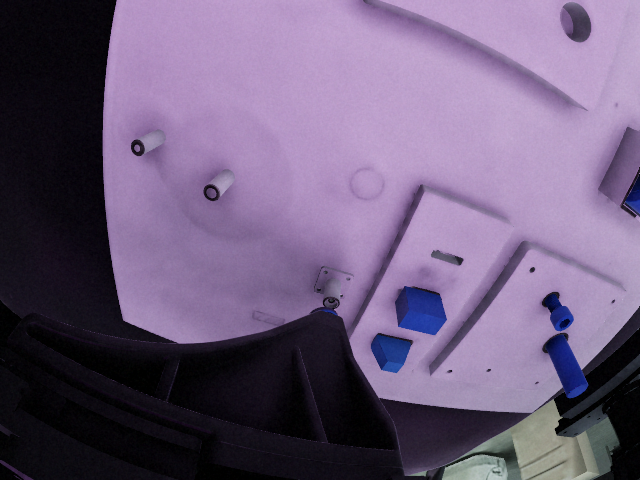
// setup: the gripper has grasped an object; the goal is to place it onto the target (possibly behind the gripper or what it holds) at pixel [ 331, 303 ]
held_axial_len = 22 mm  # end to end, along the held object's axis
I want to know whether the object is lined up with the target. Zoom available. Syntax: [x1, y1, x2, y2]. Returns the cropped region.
[270, 250, 370, 350]
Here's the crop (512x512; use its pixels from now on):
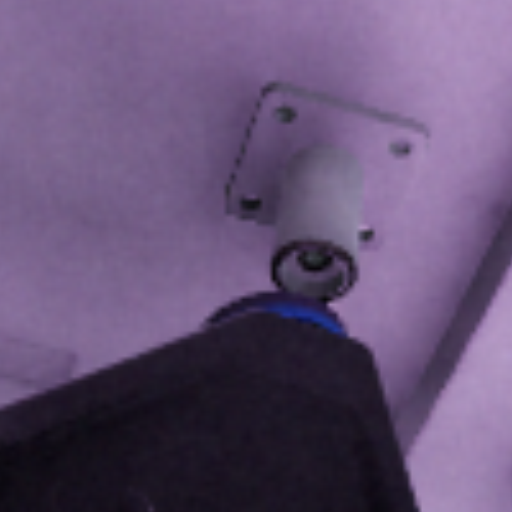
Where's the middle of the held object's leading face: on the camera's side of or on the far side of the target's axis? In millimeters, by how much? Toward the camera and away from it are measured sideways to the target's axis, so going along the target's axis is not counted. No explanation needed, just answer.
far side, 3 mm
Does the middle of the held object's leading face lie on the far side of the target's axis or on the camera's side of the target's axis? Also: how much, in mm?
far side, 3 mm
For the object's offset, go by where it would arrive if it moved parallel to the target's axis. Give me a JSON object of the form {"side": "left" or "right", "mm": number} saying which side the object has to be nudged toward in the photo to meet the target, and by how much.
{"side": "right", "mm": 3}
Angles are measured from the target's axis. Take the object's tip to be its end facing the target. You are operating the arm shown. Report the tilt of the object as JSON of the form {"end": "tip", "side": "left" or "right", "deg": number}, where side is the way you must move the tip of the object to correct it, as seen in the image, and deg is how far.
{"end": "tip", "side": "right", "deg": 10}
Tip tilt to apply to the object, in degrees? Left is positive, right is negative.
-10°
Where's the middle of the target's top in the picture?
(313, 275)
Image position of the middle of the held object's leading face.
(270, 343)
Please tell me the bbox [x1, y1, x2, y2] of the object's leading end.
[193, 287, 347, 395]
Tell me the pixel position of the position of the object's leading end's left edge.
(193, 343)
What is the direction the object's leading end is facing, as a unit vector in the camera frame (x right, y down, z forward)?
[-0.08, -0.52, 0.85]
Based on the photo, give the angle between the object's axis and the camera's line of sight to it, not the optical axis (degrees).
46 degrees
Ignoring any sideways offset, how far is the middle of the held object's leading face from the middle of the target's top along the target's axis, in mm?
7 mm
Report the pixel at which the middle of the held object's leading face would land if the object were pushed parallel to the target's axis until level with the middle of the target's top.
(277, 294)
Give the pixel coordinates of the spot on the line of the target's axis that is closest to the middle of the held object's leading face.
(307, 324)
